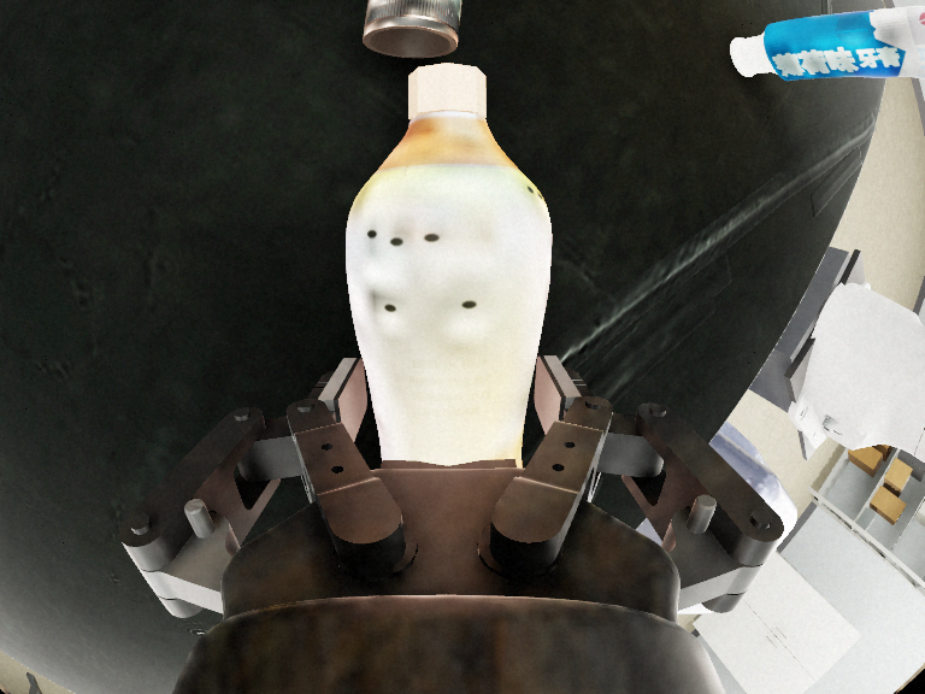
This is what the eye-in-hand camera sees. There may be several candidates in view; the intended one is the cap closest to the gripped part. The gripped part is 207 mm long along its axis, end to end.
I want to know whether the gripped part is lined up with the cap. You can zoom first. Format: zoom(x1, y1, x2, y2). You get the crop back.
zoom(260, 0, 630, 370)
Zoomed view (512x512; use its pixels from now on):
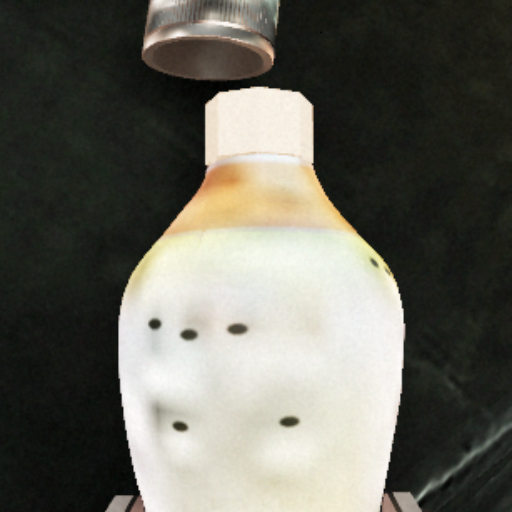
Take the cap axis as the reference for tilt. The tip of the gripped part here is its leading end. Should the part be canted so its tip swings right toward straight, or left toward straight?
Right
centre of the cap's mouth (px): [207, 59]
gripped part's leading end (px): [258, 103]
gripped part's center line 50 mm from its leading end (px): [259, 304]
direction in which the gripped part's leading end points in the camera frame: [0.00, -0.94, -0.35]
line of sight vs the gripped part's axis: 72 deg
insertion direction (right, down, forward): [0.08, -0.93, -0.36]
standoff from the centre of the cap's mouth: 10 mm
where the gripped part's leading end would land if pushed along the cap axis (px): [262, 65]
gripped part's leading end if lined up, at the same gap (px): [203, 98]
